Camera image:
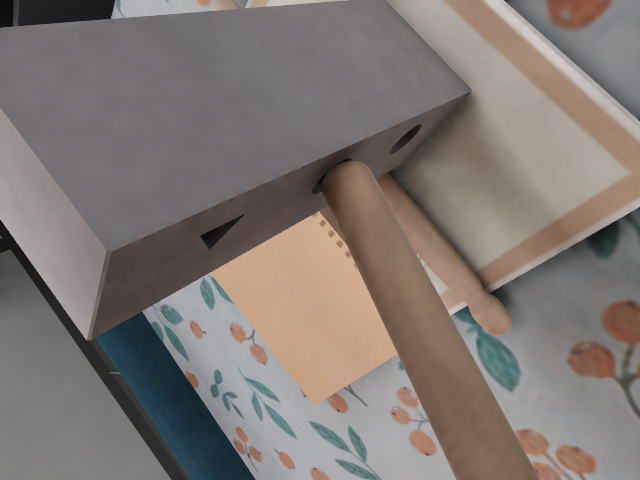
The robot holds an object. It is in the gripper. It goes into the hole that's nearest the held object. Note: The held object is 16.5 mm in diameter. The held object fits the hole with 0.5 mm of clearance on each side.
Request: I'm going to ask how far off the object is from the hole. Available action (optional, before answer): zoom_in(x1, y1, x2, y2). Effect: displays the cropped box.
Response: zoom_in(270, 50, 520, 300)
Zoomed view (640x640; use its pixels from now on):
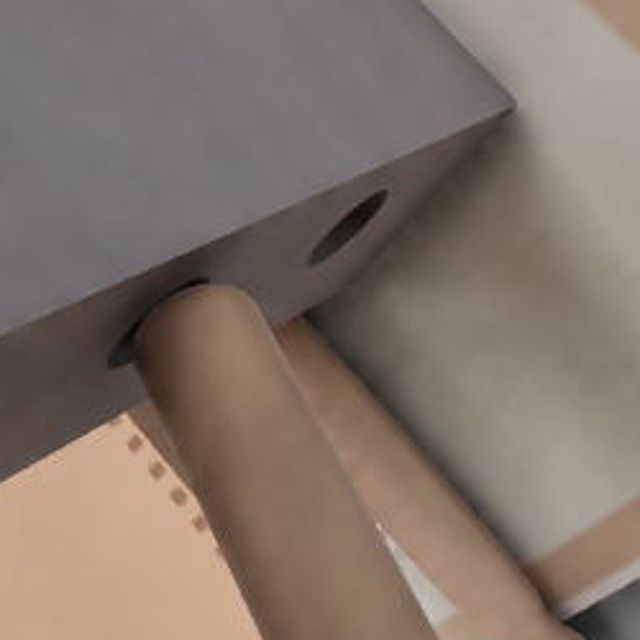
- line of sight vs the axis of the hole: 77°
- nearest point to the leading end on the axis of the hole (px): [171, 339]
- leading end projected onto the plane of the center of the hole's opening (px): [168, 296]
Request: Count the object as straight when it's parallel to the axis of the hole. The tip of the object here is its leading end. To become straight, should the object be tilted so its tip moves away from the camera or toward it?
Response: It should be tilted so its tip moves toward the camera.
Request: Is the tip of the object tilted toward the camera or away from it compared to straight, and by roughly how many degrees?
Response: Away from the camera, 22°
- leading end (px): [182, 312]
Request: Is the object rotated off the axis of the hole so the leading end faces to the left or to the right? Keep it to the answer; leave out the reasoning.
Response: right
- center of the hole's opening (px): [158, 324]
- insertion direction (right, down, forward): [-0.64, -0.76, 0.15]
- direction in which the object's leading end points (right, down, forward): [-0.35, -0.81, 0.47]
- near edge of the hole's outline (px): [146, 312]
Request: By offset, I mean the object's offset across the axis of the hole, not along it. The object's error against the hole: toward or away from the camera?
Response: Toward
